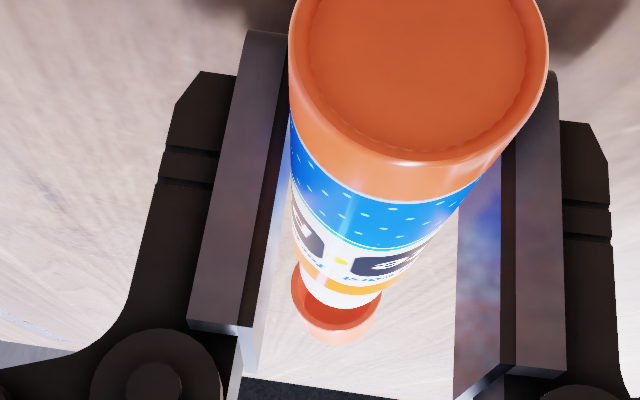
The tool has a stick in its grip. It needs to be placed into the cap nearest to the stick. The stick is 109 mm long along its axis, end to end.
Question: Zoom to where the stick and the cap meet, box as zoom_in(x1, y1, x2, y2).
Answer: zoom_in(200, 150, 450, 400)
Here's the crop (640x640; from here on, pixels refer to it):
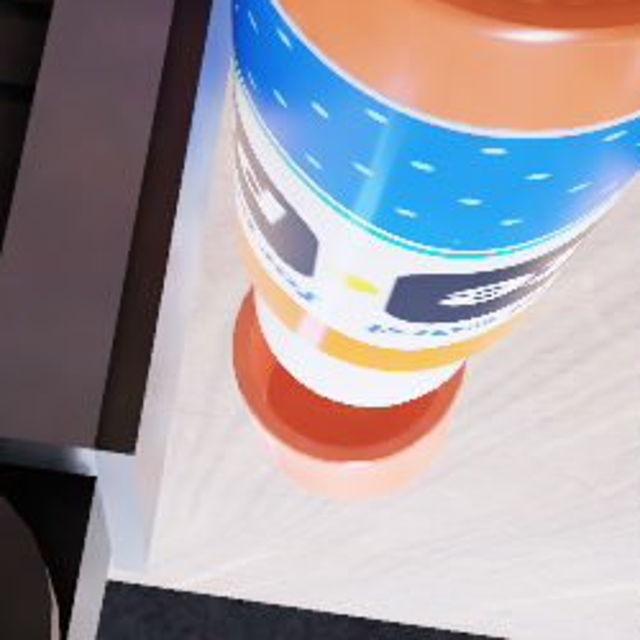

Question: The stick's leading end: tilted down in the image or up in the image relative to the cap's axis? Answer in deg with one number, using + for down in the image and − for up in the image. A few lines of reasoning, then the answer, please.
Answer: Leading end at (370,290)
50 mm back along its center line: (419,146)
If it were straight, that would be at (370,129)
The difference has a component of 16.9 px down in the image
At about 14.9 px/mm, that's 16.9 / 14.9 = 1.1 mm
Its rear end leans asin(1.1 / 50) = 1° that way, so its leading end points up in the image
=> -1

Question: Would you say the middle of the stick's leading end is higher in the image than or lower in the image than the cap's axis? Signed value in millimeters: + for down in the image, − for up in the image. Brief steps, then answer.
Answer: Leading end at (370,290), cap at (349,347)
Gap along the axis ≈ 35.4 mm
Pushed straight in, it lands at (371,359)
Its miss has a component of 12.8 px down in the image
Scale that way ≈ 9.35 px/mm
Offset = 12.8 / 9.35 = 1.4 mm
=> 1.4

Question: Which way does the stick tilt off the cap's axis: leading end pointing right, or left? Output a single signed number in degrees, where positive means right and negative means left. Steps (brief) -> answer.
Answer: Leading end at (370,290)
50 mm back along its center line: (419,146)
If it were straight, that would be at (370,129)
The difference has a component of 48.9 px right
At about 15.54 px/mm, that's 48.9 / 15.54 = 3.1 mm
Its rear end leans asin(3.1 / 50) = 4° that way, so its leading end points left
=> -4

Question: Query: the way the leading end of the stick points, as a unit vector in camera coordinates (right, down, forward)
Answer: [-0.03, 0.26, 0.96]
